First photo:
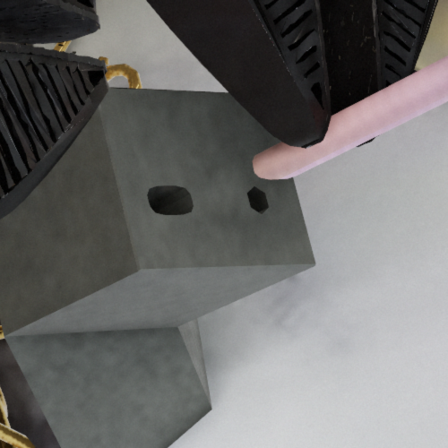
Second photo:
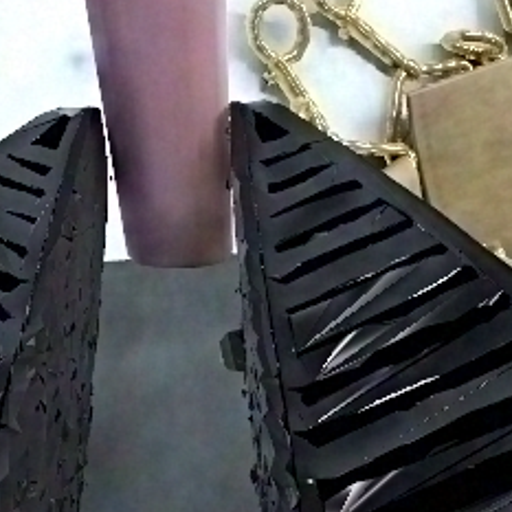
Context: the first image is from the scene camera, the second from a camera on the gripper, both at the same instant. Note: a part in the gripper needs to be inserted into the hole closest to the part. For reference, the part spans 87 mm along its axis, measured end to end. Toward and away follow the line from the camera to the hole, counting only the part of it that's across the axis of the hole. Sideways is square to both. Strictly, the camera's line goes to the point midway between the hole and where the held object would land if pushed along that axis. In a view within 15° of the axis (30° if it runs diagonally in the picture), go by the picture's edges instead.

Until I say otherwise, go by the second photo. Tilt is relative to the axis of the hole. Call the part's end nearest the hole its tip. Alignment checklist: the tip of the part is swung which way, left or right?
left
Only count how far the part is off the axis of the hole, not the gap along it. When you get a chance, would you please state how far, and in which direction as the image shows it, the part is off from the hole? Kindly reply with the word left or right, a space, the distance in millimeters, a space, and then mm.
left 7.9 mm
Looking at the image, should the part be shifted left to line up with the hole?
No
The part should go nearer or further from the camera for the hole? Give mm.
Nearer, 2.3 mm.
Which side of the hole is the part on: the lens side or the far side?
the far side
